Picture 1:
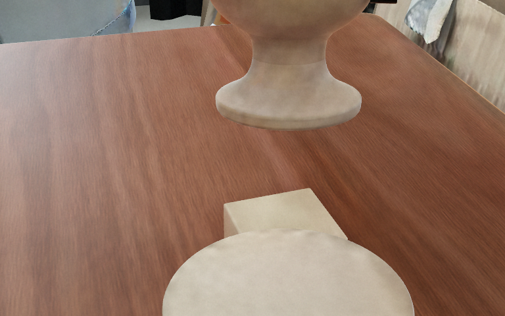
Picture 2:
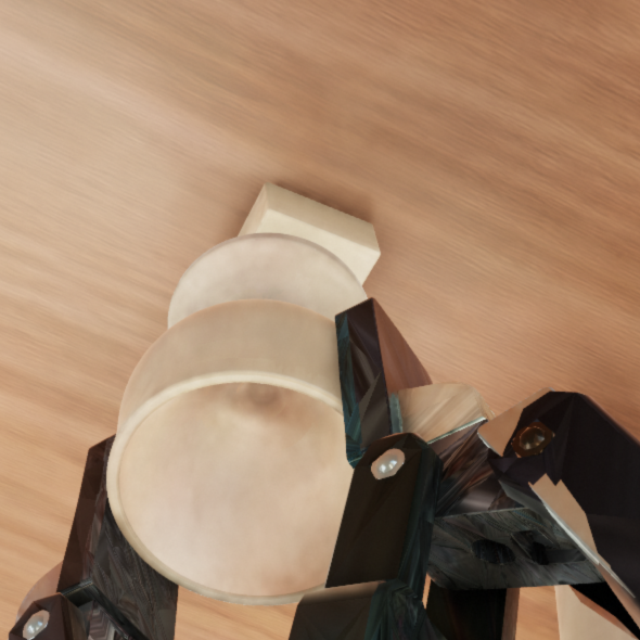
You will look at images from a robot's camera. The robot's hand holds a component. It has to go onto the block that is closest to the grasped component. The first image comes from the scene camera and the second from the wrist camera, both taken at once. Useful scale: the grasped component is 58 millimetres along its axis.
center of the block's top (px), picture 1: [283, 219]
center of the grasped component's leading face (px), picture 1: [288, 107]
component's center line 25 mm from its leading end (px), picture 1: [289, 21]
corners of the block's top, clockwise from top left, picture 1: [222, 202], [310, 186], [350, 237], [252, 258]
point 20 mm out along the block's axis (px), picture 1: [284, 160]
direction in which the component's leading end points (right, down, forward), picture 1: [0.01, 0.93, 0.38]
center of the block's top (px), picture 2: [298, 280]
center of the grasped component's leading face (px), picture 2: [269, 321]
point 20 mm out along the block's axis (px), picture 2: [303, 328]
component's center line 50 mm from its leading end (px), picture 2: [252, 468]
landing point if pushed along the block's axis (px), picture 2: [265, 247]
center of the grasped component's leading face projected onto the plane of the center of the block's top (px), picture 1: [286, 197]
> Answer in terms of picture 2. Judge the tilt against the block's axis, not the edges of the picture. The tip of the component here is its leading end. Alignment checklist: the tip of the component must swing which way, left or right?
left
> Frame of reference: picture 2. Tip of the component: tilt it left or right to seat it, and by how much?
Left by 5°
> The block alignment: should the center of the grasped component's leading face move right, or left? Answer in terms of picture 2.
right
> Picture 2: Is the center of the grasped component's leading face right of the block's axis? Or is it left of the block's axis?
left
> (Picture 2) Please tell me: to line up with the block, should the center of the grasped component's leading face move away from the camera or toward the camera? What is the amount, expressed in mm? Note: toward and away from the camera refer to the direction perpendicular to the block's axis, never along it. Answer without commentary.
away, 9.7 mm
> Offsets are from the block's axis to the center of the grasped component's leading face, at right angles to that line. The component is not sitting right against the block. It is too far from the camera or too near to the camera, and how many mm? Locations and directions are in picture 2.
Too near to the camera, by 9.7 mm.
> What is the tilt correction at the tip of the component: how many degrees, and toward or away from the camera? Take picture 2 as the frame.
5° toward the camera
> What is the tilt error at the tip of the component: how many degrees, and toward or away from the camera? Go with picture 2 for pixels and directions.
5° away from the camera
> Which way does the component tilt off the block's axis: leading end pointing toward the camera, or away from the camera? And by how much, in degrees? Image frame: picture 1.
toward, 7°
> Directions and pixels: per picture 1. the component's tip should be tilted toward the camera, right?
no
